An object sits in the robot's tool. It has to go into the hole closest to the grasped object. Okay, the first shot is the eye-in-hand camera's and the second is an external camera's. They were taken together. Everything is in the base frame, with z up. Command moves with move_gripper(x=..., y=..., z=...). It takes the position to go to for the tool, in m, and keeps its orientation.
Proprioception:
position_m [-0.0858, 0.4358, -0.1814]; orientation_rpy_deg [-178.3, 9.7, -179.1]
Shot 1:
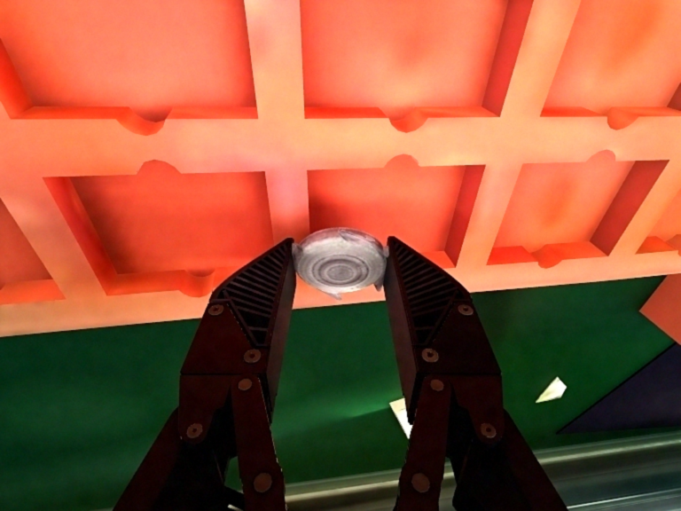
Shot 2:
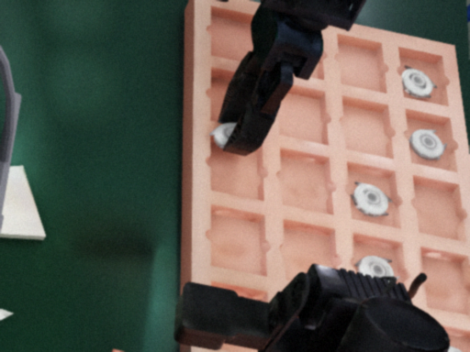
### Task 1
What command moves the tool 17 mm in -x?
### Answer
move_gripper(x=-0.1028, y=0.4358, z=-0.1814)
